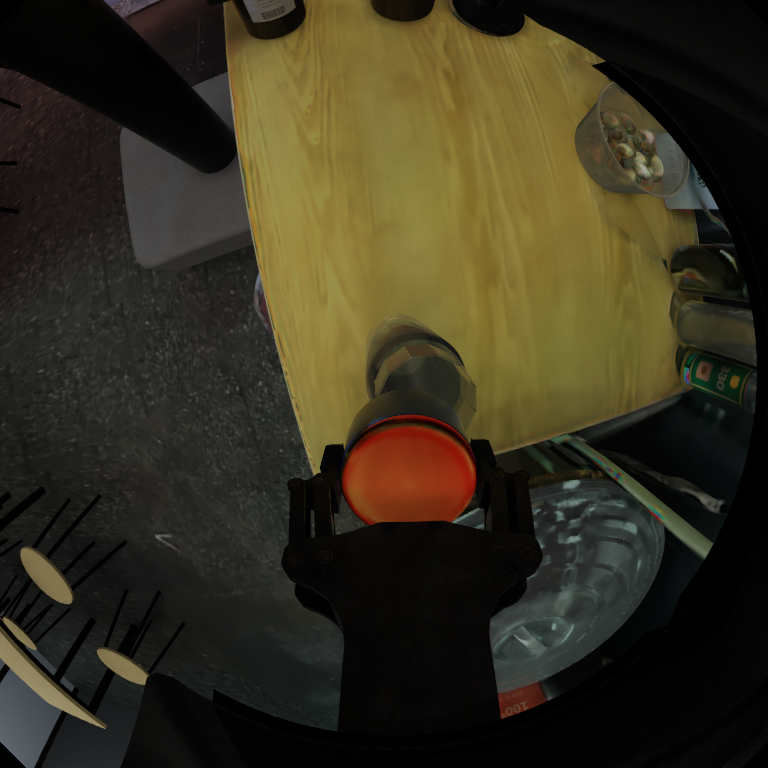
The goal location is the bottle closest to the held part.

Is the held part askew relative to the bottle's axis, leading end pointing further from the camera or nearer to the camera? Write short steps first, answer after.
If it were straight, the held part would be seen about 26° from end-on
It's seen about 24° from end-on
Its back end leans 26 - 24 = 2° nearer to the camera, so its leading end points further from the camera
Answer: further

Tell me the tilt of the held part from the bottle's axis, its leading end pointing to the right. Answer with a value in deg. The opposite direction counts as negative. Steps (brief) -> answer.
Leading end at [406, 445]
30 mm back along its center line: [408, 472]
If it were straight, that would be at [413, 473]
The difference has a component of 4.1 px to the left
At about 2.19 px/mm, that's 4.1 / 2.19 = 1.9 mm
Its back end leans asin(1.9 / 30) = 4° that way, so its leading end points to the right
Answer: +4

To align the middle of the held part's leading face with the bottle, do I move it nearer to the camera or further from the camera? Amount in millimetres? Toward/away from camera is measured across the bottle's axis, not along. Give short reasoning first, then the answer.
Leading end at [406, 445], bottle at [427, 404]
Gap along the axis ≈ 9.1 mm
Pushed straight on, it lands at [404, 438]
Its miss has a component of 24.2 px further from the camera
Scale that way ≈ 1.68 px/mm
Offset = 24.2 / 1.68 = 14.4 mm
Answer: nearer, 14.4 mm

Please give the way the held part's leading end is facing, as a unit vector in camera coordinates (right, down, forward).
[0.03, -0.25, 0.97]
